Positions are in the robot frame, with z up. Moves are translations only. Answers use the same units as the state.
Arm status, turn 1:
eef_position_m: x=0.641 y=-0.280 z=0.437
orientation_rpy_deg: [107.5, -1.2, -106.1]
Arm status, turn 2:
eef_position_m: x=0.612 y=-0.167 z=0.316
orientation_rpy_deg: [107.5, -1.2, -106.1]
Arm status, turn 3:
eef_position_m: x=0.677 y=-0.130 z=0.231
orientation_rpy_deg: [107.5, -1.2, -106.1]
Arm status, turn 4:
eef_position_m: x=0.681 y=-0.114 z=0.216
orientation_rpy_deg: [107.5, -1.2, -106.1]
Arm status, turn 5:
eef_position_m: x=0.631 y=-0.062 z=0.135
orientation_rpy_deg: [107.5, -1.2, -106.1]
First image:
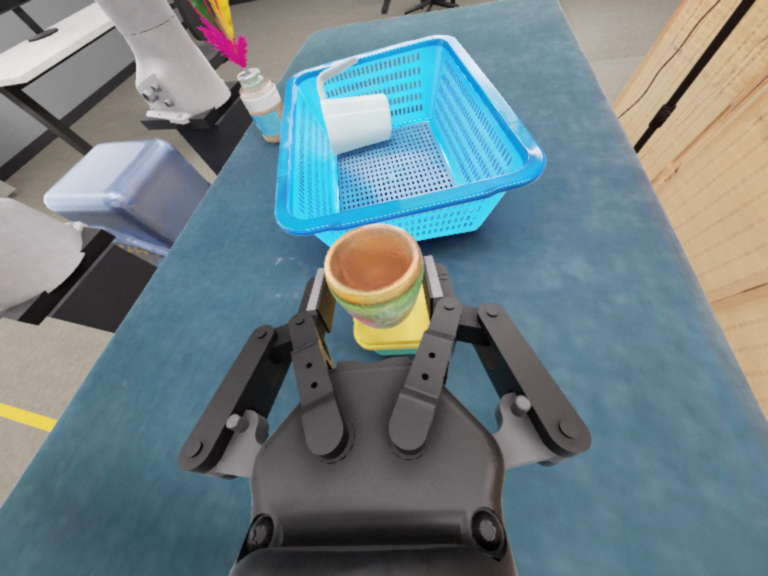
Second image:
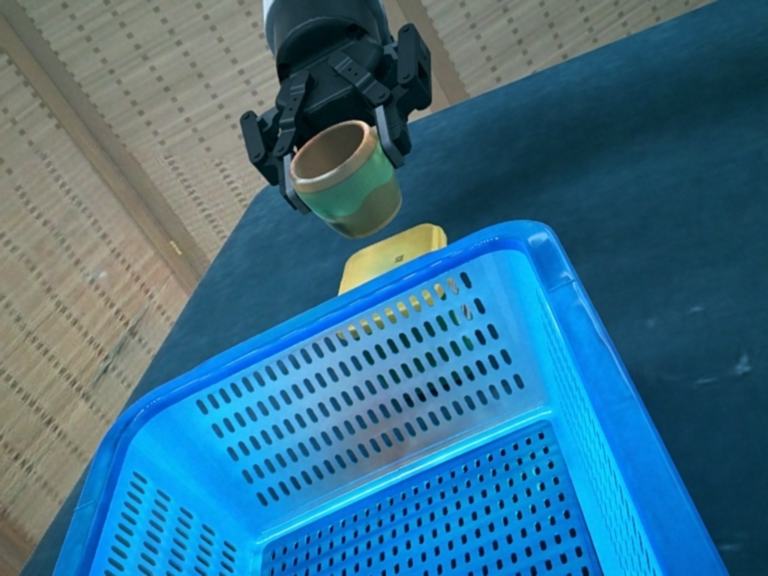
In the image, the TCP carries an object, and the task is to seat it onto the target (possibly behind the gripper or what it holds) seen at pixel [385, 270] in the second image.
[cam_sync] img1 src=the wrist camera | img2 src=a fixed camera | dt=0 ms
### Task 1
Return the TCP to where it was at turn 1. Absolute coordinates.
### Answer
x=0.641 y=-0.280 z=0.437
